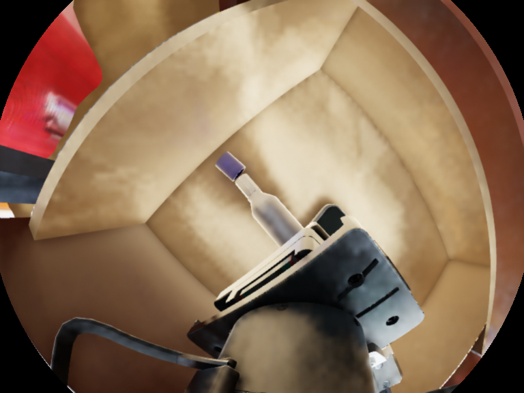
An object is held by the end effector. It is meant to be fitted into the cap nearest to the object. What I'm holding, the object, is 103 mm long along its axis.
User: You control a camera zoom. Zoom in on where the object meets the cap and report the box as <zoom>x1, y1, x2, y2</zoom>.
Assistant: <zoom>200, 150, 300, 250</zoom>
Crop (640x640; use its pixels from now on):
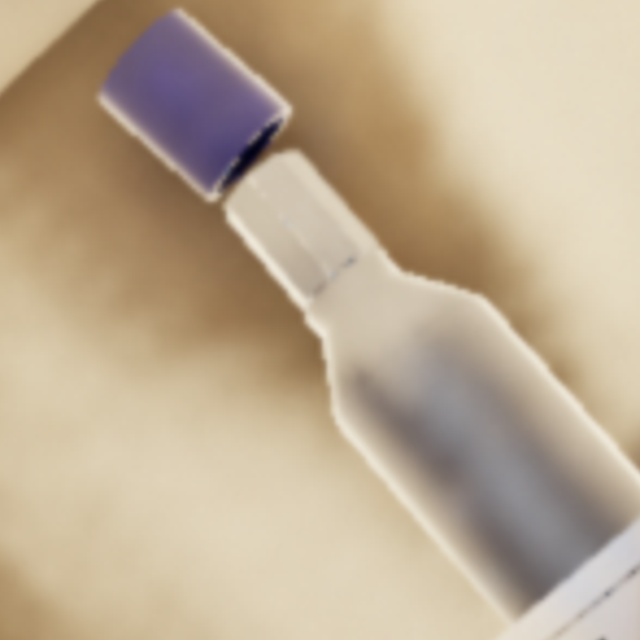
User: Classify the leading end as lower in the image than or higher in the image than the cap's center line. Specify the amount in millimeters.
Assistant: 2.1 mm lower
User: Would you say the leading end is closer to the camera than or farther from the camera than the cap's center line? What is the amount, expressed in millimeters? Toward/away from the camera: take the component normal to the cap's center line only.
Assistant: Unclear from this view: probably between 12.0 mm closer and 9.0 mm farther. I'd look again from closer, or from another side.
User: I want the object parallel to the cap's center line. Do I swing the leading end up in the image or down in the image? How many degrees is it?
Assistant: 7.1 deg down
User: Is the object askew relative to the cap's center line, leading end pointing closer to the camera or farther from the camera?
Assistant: farther
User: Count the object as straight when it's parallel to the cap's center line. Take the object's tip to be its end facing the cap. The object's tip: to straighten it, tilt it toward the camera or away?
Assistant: Toward, by 15.0°.
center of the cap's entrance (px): [250, 154]
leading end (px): [262, 184]
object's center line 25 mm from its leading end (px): [376, 316]
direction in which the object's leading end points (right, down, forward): [-0.64, -0.73, 0.22]
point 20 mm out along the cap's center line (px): [353, 246]
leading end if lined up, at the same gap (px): [275, 176]
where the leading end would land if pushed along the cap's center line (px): [237, 162]
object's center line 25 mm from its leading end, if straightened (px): [395, 303]
